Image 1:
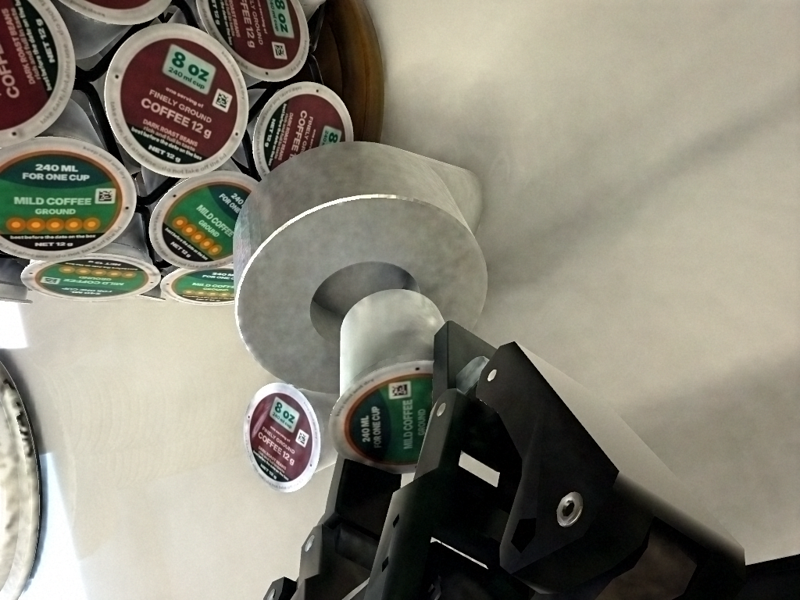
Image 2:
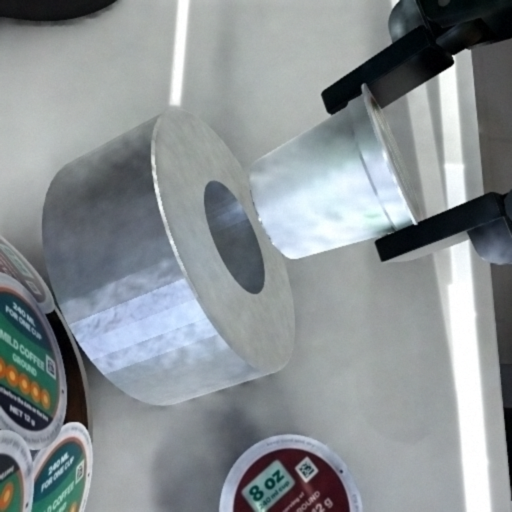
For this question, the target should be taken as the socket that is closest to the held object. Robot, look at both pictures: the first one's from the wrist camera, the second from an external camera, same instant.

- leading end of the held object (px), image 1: [390, 326]
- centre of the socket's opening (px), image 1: [366, 307]
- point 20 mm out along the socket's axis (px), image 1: [376, 343]
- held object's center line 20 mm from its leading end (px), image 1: [399, 365]
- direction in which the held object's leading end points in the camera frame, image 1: [-0.16, -0.62, 0.77]
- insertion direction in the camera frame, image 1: [-0.21, -0.62, 0.75]
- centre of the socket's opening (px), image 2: [236, 236]
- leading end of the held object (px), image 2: [272, 211]
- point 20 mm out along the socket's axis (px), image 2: [289, 214]
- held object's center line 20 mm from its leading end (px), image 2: [325, 189]
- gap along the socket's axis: 13.4 mm
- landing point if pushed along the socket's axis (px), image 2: [238, 226]
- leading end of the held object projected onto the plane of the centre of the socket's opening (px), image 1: [383, 302]
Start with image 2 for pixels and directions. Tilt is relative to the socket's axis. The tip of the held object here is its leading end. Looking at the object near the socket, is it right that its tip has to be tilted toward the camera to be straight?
Yes
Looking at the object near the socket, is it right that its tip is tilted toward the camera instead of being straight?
No
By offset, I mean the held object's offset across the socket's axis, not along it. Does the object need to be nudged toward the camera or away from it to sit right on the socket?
Toward it
